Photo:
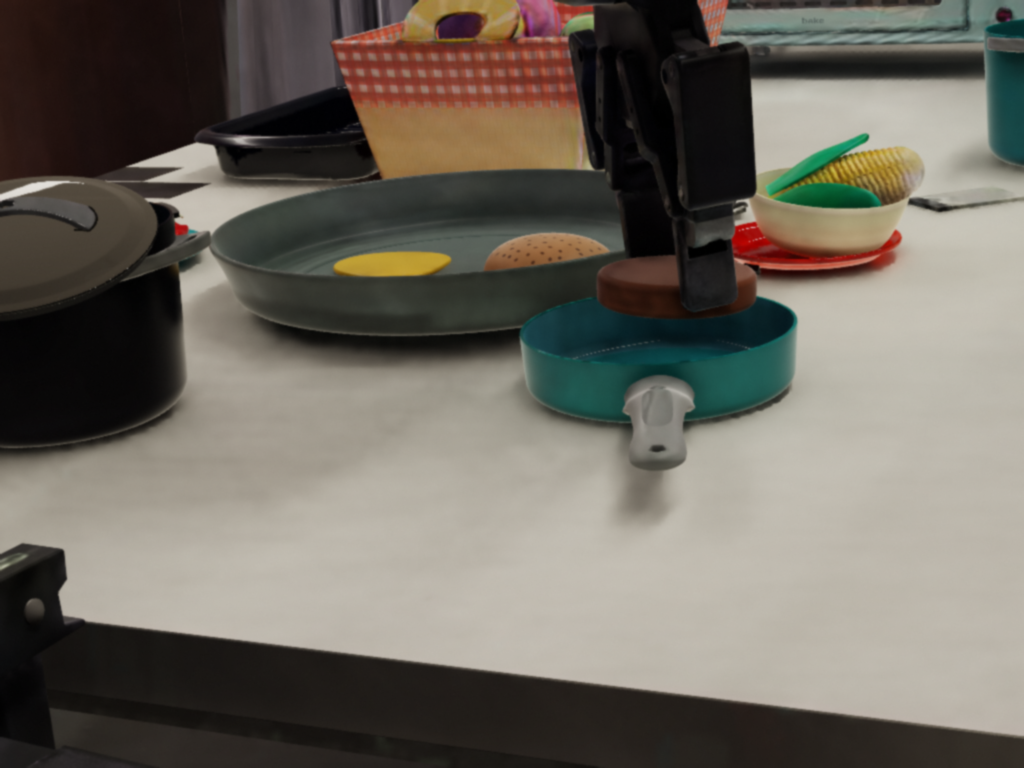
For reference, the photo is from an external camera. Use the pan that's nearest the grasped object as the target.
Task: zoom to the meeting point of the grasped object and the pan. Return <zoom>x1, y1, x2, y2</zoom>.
<zoom>320, 70, 910, 660</zoom>
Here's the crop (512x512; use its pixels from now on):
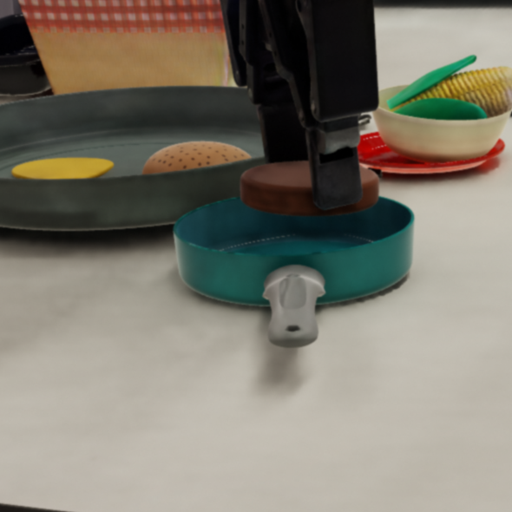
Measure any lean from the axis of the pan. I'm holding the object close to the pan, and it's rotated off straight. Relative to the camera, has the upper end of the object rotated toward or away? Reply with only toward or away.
away
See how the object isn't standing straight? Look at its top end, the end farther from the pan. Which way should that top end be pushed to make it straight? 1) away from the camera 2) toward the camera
2
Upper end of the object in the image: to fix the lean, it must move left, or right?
left
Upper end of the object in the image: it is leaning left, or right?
right
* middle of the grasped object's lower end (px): (308, 201)
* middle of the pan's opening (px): (293, 220)
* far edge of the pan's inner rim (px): (292, 191)
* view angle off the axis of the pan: 75°
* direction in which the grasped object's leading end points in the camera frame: [0.01, 0.96, 0.26]
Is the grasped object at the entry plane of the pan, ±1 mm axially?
no
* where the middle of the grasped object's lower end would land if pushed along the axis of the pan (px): (309, 219)
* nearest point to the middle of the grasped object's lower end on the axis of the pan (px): (292, 203)
